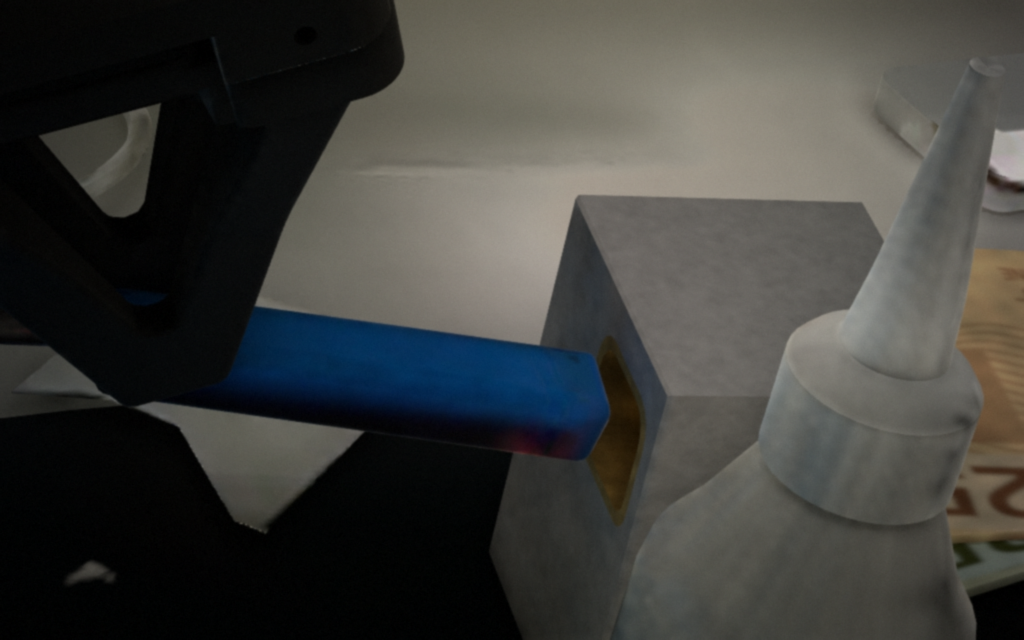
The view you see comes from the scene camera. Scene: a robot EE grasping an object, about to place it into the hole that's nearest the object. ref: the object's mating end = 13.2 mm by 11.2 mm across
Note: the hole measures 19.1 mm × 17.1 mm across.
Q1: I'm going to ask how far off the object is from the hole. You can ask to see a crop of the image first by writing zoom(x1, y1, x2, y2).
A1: zoom(280, 80, 840, 640)
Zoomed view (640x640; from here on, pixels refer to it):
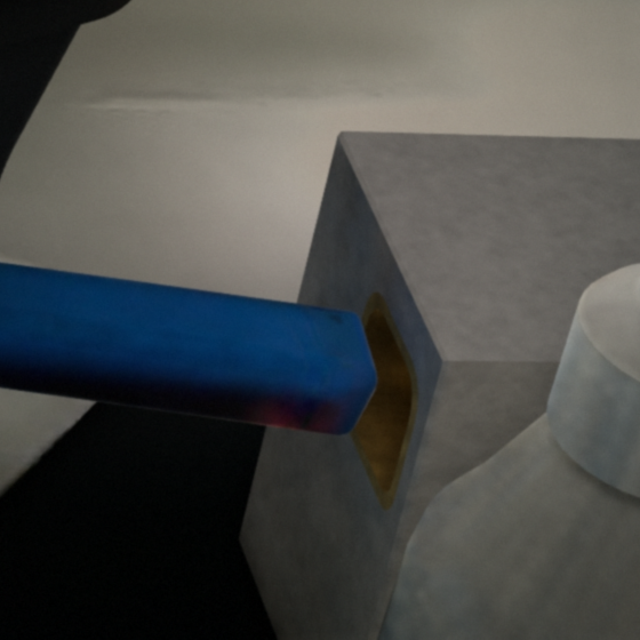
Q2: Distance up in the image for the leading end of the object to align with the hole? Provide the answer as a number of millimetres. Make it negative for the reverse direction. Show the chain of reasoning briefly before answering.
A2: Leading end at (360, 374), hole at (380, 397)
Gap along the axis ≈ 4.3 mm
Pushed straight in, it lands at (393, 374)
Its miss has a component of 23.5 px up in the image
Scale that way ≈ 8.3 px/mm
Offset = 23.5 / 8.3 = 2.8 mm
=> -2.8
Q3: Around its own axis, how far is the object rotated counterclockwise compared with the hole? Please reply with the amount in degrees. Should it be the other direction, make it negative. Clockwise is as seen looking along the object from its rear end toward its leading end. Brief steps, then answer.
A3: Across its leading end, its midline runs from (343, 405) to (377, 342)
Matched to the hole, that would run from (344, 409) to (376, 339)
So it's rolled about 7° clockwise
=> -7
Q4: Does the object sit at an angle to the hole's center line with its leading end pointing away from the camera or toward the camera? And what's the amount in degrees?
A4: away, 7°
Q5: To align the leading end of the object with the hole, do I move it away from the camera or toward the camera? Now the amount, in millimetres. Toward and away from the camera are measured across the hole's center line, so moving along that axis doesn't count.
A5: away, 4.5 mm
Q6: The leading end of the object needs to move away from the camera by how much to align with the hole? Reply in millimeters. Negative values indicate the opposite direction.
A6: +4.5
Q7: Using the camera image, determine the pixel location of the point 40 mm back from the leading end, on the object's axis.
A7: (53, 331)
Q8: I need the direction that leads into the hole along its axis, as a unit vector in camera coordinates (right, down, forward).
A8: [0.95, 0.02, 0.31]
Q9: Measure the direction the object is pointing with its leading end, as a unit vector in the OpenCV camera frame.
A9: [0.90, 0.13, 0.42]
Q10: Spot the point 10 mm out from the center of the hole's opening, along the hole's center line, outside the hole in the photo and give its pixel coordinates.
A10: (302, 397)
